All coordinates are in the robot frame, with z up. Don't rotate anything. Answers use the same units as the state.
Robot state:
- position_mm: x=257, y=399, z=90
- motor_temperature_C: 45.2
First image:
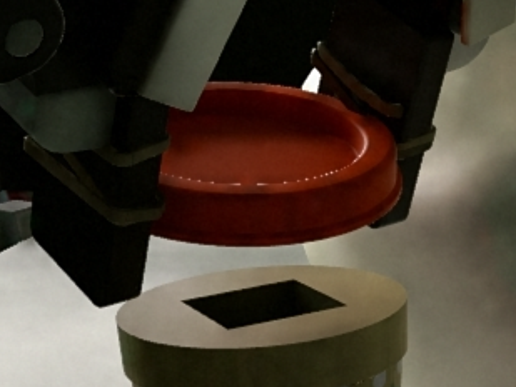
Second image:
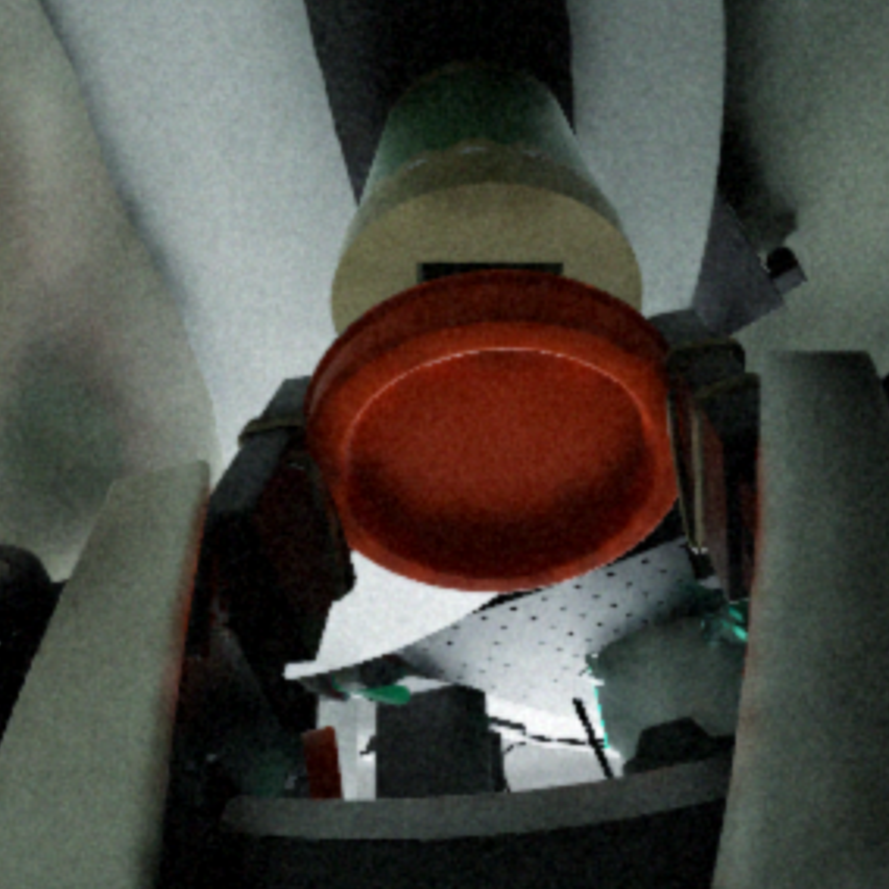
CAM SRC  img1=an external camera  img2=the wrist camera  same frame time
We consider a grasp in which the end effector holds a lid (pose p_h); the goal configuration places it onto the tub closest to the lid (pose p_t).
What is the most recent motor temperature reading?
45.2 C
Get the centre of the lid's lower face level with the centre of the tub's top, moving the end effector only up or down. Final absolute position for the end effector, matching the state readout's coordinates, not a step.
x=257, y=399, z=70
